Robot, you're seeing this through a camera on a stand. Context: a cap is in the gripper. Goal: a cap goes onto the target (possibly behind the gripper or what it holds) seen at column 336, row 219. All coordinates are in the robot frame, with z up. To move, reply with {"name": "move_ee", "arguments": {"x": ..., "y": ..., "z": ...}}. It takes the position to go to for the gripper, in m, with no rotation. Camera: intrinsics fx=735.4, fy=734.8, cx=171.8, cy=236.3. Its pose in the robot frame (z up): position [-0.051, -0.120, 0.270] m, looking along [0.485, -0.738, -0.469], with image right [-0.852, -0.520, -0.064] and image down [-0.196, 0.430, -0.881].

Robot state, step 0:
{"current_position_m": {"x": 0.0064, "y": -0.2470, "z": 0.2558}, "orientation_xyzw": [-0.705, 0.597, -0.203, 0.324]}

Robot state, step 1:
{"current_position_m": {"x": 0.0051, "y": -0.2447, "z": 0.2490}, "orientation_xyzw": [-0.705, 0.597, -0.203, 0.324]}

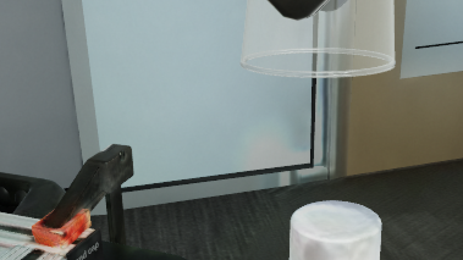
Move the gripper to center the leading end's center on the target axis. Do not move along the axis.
{"name": "move_ee", "arguments": {"x": -0.0003, "y": -0.2435, "z": 0.2490}}
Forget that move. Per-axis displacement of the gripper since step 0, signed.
{"x": -0.0013, "y": 0.0023, "z": -0.0068}
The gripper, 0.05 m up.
{"name": "move_ee", "arguments": {"x": 0.0051, "y": -0.2447, "z": 0.2990}}
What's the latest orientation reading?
[-0.705, 0.597, -0.203, 0.324]
